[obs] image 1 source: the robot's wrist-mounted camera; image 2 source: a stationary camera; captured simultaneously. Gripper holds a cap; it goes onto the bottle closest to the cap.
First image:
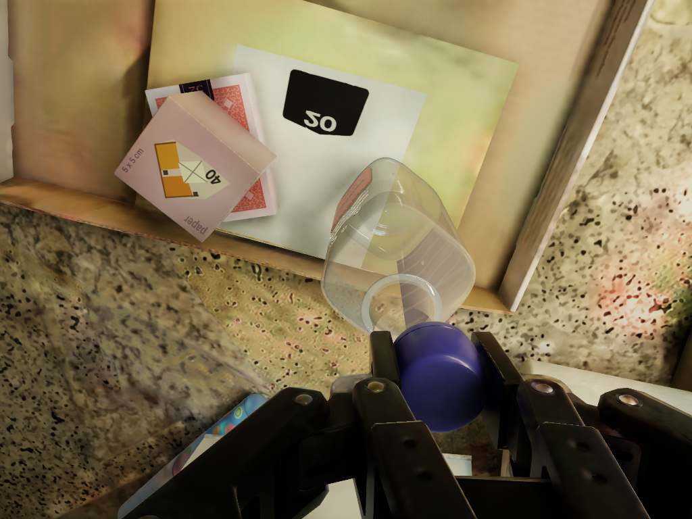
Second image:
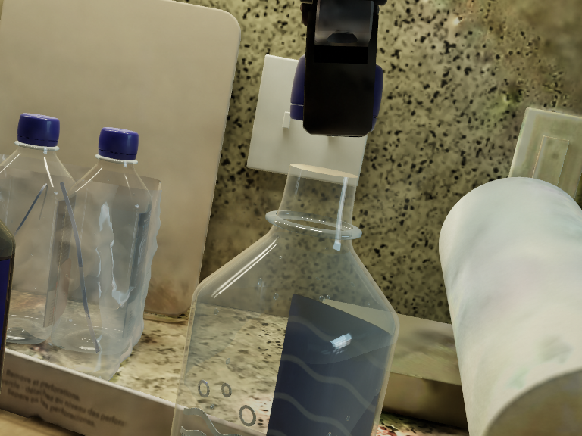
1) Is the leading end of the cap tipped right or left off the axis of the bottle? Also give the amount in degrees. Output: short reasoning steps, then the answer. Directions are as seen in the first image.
Leading end at (430, 357)
20 mm back along its center line: (440, 393)
If it were straight, that would be at (438, 394)
The difference has a component of 1.9 px right
At about 3.33 px/mm, that's 1.9 / 3.33 = 0.6 mm
Its back end leans asin(0.6 / 20) = 2° that way, so its leading end points left
Answer: Left, 2°
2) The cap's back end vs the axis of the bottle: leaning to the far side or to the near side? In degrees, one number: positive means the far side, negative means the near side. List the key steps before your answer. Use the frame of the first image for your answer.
Leading end at (430, 357)
20 mm back along its center line: (440, 393)
If it were straight, that would be at (438, 394)
The difference has a component of 1.0 px to the near side
At about 2.7 px/mm, that's 1.0 / 2.7 = 0.4 mm
Its back end leans asin(0.4 / 20) = 1° that way, so its leading end points to the far side
Answer: -1
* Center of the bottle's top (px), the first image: (404, 334)
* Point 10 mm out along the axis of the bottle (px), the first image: (406, 349)
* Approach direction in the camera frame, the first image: [0.04, -0.38, 0.93]
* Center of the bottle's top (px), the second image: (323, 170)
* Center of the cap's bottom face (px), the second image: (331, 125)
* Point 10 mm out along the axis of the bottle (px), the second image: (329, 140)
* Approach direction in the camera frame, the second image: [-0.18, 0.97, 0.17]
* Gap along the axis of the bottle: 15.0 mm
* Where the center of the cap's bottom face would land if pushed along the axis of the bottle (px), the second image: (323, 168)
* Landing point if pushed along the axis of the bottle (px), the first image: (426, 334)
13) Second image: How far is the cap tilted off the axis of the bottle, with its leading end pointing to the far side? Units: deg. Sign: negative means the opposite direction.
-1
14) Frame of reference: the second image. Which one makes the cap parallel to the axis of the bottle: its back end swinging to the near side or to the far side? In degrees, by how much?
Near side, 1°
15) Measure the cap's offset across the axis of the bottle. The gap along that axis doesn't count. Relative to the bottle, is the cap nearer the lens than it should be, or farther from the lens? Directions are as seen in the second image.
Farther
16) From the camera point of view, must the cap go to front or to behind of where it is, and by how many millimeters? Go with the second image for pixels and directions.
To front, 7.9 mm
